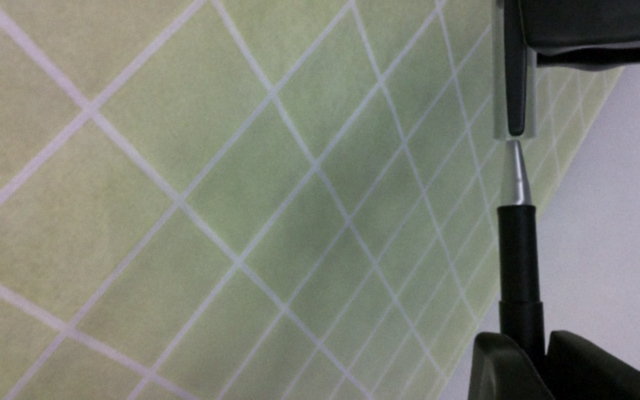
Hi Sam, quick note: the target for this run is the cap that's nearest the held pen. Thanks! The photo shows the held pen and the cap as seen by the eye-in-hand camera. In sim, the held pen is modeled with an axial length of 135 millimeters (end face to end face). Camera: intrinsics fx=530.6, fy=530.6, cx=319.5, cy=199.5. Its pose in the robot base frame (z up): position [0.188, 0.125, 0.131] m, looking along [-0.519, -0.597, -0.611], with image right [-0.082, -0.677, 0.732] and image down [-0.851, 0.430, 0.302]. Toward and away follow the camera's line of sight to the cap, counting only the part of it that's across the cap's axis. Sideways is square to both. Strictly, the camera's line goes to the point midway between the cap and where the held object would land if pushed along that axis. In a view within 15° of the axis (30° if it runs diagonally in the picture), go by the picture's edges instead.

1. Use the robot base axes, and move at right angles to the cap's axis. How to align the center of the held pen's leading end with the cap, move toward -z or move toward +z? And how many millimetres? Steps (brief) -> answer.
Move to the right ≈ 0.3 mm, along [0.11, -0.43, 0.89]
Move away from the viewer ≈ -0.2 mm, along [-0.48, -0.81, -0.33]
z: 0.3 × 0.89 + -0.2 × -0.33 = 0.3 mm
Final answer: +z, 0.3 mm
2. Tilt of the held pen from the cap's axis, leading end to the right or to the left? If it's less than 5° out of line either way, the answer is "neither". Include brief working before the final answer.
Leading end at (512, 141)
30 mm back along its center line: (518, 271)
If it were straight, that would be at (514, 269)
The difference has a component of 4.8 px to the right
At about 4.63 px/mm, that's 4.8 / 4.63 = 1.0 mm
Its back end leans asin(1.0 / 30) = 2° that way, so its leading end points to the left
Final answer: neither
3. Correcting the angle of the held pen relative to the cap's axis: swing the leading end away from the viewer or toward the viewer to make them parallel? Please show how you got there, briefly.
If it were straight, the held pen would be seen about 86° from end-on
It's seen about 78° from end-on
Its back end leans 86 - 78 = 8° toward the viewer, so its leading end points away from the viewer
Final answer: Toward
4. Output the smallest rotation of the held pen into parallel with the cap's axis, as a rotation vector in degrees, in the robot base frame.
[0, -5, 7]
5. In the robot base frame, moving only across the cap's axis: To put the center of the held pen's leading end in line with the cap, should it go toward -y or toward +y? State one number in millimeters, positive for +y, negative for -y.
0.0
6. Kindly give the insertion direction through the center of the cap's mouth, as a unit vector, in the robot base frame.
[0.87, -0.40, -0.30]
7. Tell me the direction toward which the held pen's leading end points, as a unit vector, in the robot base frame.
[0.78, -0.50, -0.38]
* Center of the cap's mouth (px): (514, 139)
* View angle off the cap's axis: 86°
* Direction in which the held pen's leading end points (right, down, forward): [0.00, -0.99, 0.12]
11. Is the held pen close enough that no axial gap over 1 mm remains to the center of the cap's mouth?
Yes
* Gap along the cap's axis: 0.5 mm
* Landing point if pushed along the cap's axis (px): (512, 139)
